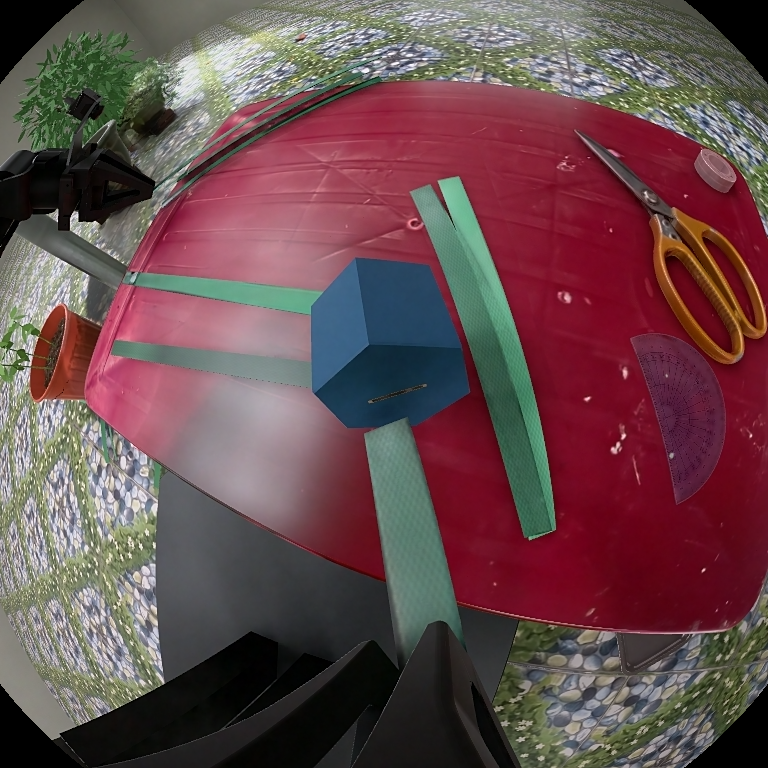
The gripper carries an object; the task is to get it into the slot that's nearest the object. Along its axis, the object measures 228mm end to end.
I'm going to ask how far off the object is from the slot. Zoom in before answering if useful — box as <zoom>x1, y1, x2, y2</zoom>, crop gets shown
<zoom>230, 320, 500, 590</zoom>
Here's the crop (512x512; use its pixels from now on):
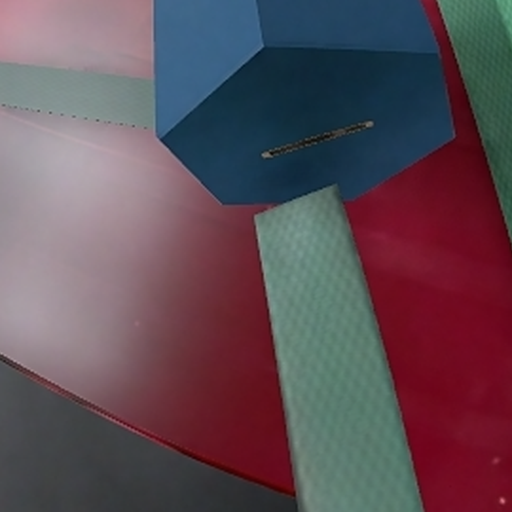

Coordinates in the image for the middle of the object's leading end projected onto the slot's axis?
(322, 168)

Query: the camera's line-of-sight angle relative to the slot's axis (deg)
58

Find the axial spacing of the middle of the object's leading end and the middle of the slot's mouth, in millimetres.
6

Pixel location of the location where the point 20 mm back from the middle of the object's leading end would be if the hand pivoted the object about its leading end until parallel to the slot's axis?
(313, 304)

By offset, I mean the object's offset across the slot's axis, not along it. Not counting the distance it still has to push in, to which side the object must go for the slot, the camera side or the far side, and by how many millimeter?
To the camera side, 9 mm.

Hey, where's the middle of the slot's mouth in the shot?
(316, 139)

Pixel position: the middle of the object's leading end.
(295, 198)

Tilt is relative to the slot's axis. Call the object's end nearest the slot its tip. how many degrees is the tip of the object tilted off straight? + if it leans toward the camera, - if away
-15°

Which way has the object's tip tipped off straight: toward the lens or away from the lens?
Away from the lens, by 15°.

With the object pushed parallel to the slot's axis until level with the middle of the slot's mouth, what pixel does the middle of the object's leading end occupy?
(290, 170)

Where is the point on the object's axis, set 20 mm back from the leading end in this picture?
(310, 291)
